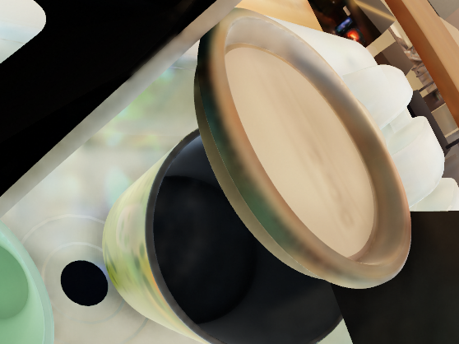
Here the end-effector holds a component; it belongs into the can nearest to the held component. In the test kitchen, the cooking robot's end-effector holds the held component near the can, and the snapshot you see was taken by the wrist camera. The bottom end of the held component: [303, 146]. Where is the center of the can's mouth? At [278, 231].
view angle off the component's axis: 64 degrees
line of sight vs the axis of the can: 39 degrees
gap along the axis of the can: 15.0 mm
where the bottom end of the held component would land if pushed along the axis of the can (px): [263, 168]
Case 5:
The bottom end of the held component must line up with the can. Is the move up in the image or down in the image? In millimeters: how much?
16.1 mm down
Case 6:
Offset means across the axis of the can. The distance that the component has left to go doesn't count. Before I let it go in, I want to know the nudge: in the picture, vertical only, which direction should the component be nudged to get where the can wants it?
Down
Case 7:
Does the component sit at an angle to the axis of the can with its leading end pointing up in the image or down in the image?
down
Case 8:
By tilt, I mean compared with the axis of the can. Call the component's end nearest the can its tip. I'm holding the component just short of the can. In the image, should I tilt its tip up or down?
Up
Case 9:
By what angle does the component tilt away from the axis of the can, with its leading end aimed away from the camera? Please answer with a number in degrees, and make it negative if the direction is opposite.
-14
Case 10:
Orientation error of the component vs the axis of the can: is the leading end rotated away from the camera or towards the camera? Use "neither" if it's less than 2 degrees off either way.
towards
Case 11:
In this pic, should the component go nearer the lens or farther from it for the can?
Nearer
